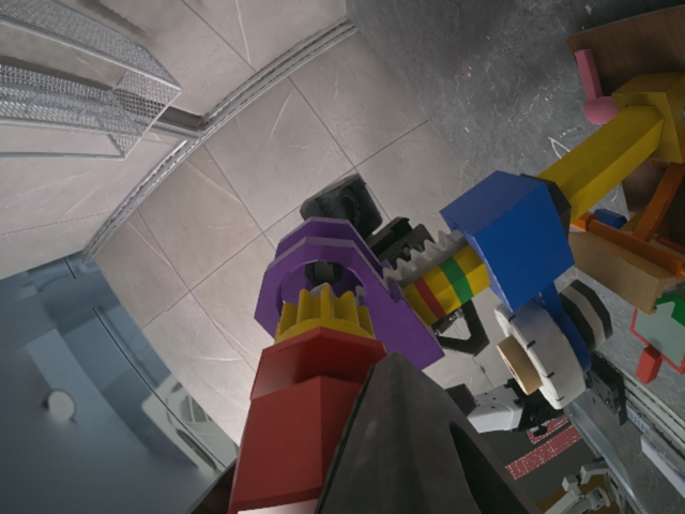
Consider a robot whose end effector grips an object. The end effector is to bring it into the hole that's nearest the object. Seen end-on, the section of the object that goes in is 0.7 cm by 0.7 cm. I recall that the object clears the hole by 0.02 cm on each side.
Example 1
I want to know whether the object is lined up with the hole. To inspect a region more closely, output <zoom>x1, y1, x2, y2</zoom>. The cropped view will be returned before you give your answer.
<zoom>270, 230, 380, 340</zoom>
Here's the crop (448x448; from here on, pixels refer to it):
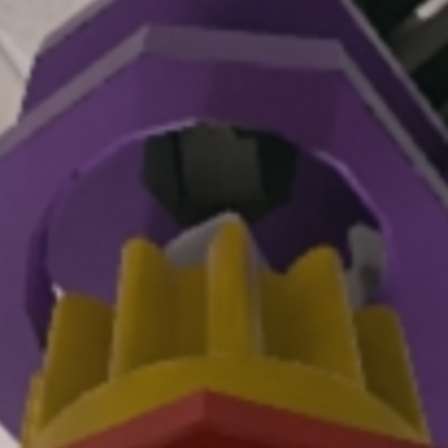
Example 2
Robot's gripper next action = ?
Twist the object 21 degrees clockwise, as seen from its tail end. Then slide it straight in.
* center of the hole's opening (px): (219, 161)
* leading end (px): (219, 241)
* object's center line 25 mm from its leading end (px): (223, 406)
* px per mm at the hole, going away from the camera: 9.5
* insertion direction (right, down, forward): [-0.03, -0.34, 0.94]
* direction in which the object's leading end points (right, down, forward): [-0.06, -0.37, 0.93]
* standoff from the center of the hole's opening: 17.3 mm
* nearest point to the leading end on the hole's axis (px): (215, 237)
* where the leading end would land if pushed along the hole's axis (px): (222, 165)
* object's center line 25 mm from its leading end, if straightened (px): (212, 396)
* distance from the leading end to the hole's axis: 0.5 mm
